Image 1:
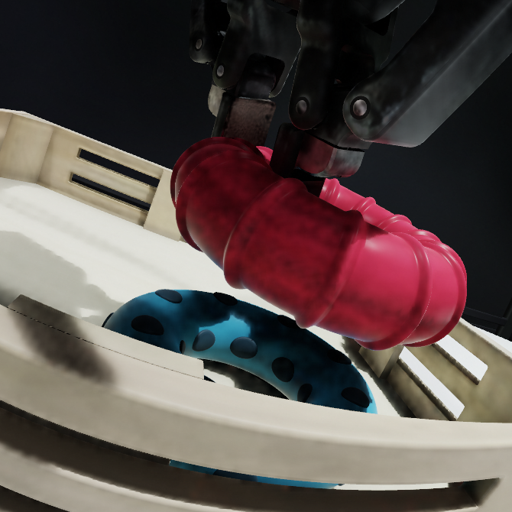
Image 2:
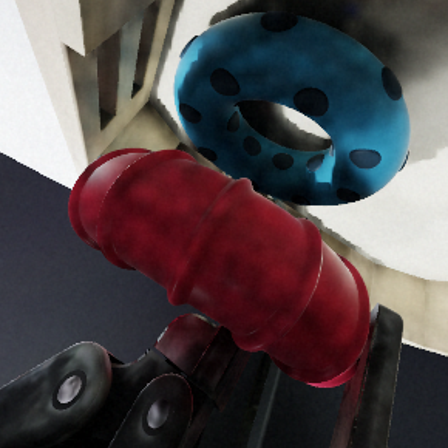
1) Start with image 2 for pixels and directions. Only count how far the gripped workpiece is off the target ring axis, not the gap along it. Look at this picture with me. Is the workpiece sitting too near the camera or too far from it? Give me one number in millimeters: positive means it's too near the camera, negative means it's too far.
-5.2 mm

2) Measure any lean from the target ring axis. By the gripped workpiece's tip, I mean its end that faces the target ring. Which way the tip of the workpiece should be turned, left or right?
It should be turned to the left.
